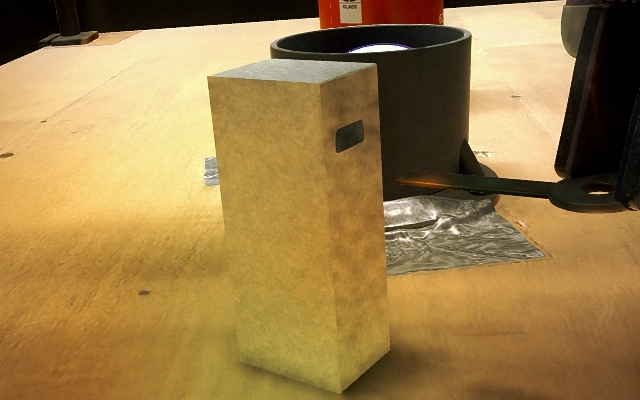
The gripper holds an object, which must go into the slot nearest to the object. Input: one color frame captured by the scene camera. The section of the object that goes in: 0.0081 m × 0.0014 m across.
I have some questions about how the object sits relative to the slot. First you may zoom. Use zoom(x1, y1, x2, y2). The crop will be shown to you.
zoom(270, 10, 550, 290)
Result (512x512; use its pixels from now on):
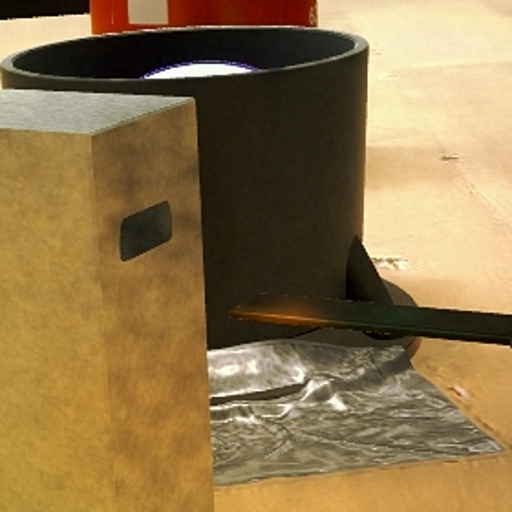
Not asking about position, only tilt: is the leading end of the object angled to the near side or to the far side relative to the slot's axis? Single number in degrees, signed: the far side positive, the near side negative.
0
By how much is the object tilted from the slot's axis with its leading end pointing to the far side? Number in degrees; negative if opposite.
0
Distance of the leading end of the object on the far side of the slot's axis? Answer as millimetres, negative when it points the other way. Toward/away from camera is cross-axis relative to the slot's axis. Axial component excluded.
6
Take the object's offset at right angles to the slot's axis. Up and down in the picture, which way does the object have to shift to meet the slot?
Up
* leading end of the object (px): [242, 304]
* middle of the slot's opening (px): [146, 230]
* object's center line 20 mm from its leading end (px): [388, 316]
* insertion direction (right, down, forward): [-0.81, -0.14, 0.56]
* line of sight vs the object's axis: 62 degrees
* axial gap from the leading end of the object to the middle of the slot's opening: 12 mm
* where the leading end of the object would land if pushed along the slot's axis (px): [161, 294]
